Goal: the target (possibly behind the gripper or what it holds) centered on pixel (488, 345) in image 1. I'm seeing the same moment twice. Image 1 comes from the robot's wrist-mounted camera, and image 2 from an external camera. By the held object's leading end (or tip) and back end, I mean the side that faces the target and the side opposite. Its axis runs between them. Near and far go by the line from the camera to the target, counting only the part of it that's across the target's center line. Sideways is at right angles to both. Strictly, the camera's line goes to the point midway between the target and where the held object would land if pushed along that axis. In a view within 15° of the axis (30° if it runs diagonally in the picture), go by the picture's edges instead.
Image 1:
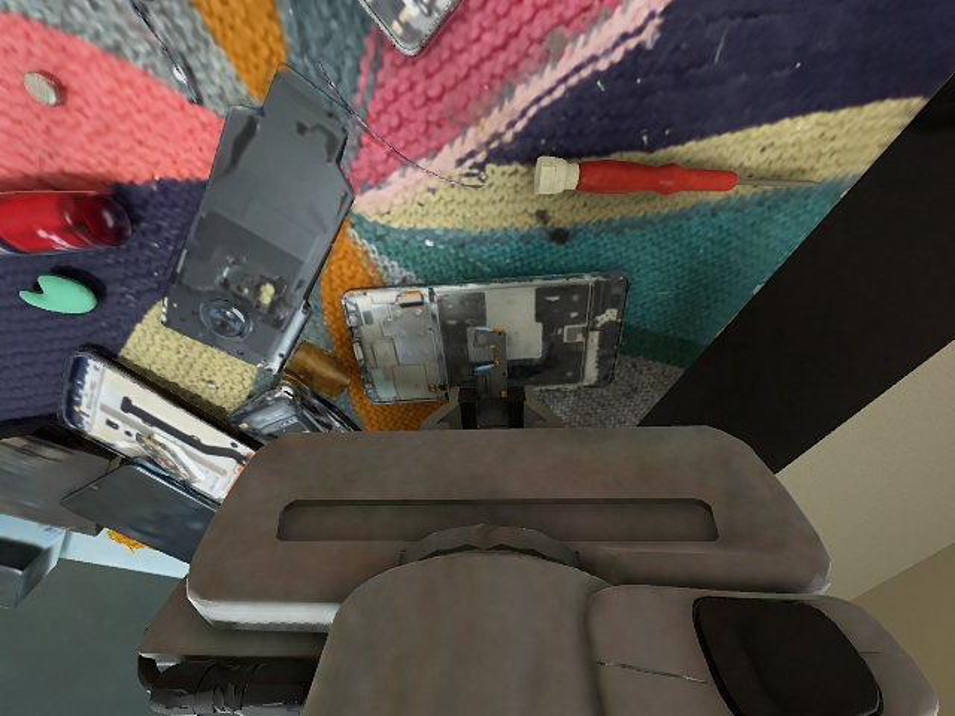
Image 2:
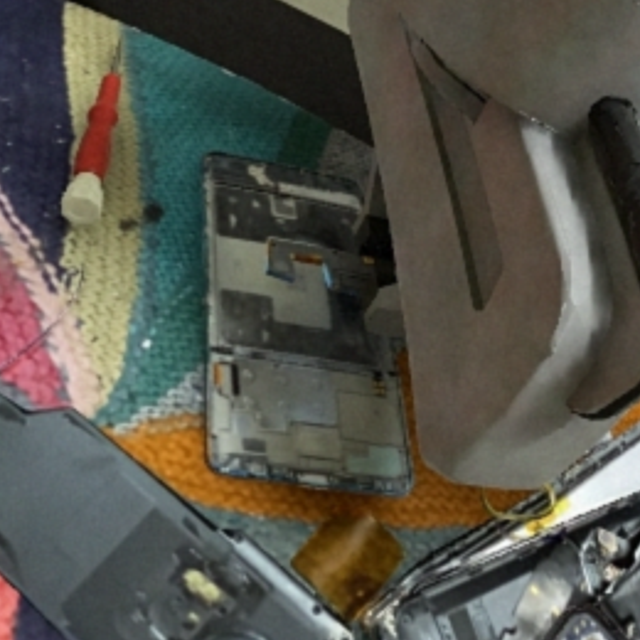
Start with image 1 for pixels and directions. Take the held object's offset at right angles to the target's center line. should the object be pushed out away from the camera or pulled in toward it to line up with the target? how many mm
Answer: pulled in toward the camera, 12.8 mm
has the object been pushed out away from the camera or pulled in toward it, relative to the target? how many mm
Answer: pushed out away from the camera, 12.8 mm
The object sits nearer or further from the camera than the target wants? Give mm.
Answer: Further, 12.8 mm.
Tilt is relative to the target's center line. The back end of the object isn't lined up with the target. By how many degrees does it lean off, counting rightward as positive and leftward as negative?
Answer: -3°
